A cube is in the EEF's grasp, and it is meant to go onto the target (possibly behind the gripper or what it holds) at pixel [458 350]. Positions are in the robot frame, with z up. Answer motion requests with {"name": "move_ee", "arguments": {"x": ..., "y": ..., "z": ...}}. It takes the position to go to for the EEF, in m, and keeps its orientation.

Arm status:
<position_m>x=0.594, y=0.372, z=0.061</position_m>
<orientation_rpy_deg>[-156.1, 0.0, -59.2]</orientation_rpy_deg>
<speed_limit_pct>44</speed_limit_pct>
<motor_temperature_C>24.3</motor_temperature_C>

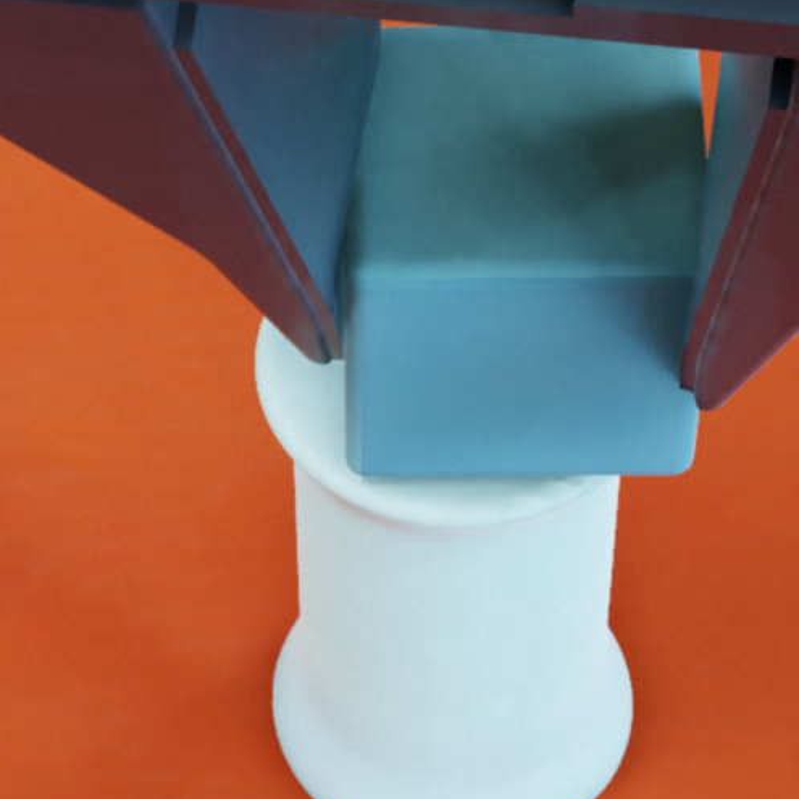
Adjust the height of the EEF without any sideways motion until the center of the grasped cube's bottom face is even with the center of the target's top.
{"name": "move_ee", "arguments": {"x": 0.594, "y": 0.372, "z": 0.060}}

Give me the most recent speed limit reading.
44%

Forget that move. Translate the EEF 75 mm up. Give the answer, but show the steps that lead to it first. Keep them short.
Now at x=0.594, y=0.372, z=0.061
Move by x=0.000, y=0.000, z=0.075
x: 0.594 + 0.000 = 0.594
y: 0.372 + 0.000 = 0.372
z: 0.061 + 0.075 = 0.136
=> {"name": "move_ee", "arguments": {"x": 0.594, "y": 0.372, "z": 0.136}}
